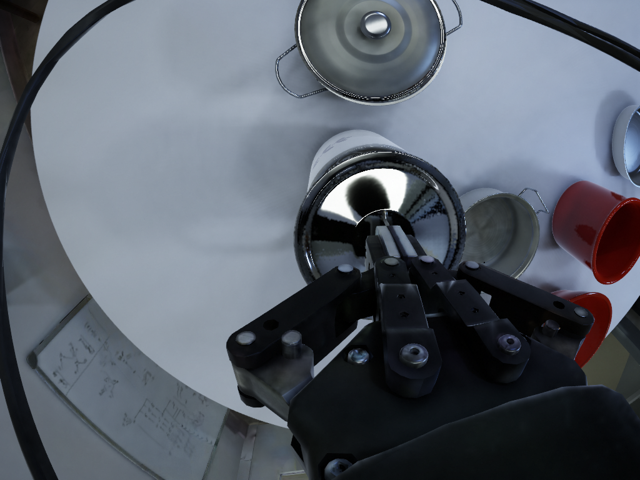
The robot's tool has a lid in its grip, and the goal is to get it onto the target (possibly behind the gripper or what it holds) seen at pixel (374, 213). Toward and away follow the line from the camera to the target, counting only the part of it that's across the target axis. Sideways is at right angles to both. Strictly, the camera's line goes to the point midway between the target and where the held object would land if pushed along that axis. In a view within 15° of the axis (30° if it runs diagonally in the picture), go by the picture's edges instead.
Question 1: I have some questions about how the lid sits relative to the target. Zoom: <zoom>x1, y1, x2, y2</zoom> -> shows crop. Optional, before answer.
<zoom>250, 50, 530, 330</zoom>
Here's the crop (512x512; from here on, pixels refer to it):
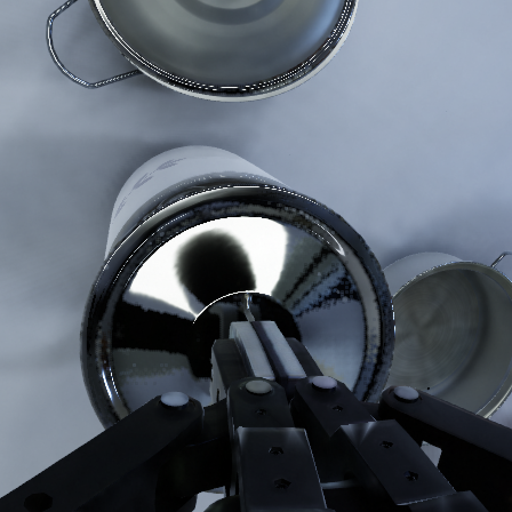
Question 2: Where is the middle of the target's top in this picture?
[227, 299]
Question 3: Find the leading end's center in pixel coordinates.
[243, 347]
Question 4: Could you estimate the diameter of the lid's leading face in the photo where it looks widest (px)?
271
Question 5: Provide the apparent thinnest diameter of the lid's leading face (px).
257
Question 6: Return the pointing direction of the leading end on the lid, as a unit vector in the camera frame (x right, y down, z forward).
[0.01, -0.27, 0.96]
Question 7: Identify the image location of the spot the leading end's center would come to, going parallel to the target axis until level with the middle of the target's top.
[237, 332]
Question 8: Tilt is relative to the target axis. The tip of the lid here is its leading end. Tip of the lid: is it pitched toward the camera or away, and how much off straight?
Away, 7.5°
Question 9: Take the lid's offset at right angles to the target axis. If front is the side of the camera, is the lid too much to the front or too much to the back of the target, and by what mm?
Too much to the back, 11.9 mm.
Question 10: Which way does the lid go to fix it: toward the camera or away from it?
Toward the camera, 11.9 mm.
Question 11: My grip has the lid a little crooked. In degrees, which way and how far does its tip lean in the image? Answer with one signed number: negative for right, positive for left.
3.7°
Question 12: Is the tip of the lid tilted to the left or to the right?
The tip is tilted to the left.
